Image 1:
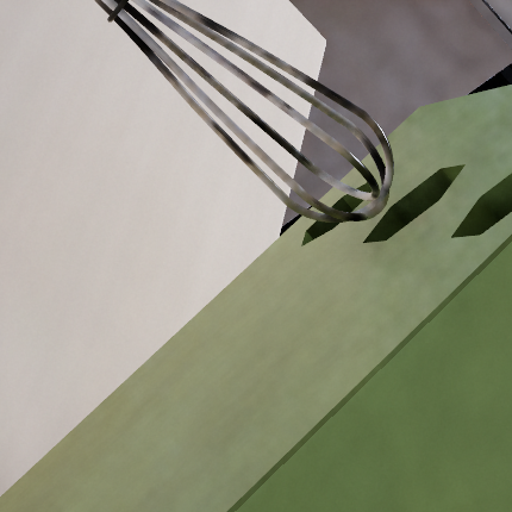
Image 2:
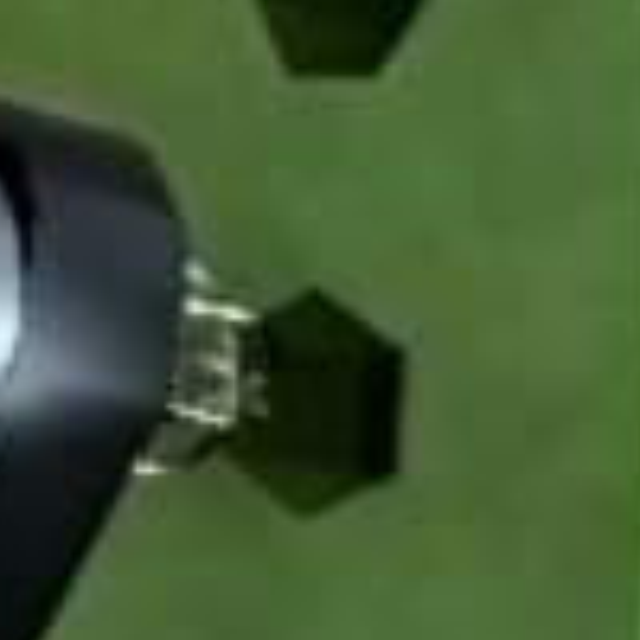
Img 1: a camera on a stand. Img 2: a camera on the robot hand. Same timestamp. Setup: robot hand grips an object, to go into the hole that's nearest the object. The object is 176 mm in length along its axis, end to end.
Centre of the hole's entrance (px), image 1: (413,203)
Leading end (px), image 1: (385,206)
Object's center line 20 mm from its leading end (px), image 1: (280,121)
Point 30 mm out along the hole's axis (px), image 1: (284,48)
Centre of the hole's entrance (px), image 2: (308,402)
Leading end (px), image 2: (255,388)
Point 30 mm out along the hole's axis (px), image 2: (84,367)
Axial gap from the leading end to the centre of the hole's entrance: 2.6 mm
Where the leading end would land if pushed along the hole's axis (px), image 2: (273,391)
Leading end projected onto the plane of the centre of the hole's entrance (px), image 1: (396,219)
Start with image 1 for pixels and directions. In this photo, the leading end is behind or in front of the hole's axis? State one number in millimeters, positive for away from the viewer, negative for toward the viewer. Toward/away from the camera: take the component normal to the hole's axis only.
-0.4
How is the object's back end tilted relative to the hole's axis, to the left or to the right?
Left
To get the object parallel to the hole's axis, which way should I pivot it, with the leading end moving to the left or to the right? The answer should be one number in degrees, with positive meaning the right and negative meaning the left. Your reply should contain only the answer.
-11
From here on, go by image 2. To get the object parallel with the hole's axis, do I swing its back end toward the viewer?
Yes
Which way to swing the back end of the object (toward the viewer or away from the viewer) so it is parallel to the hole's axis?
Toward
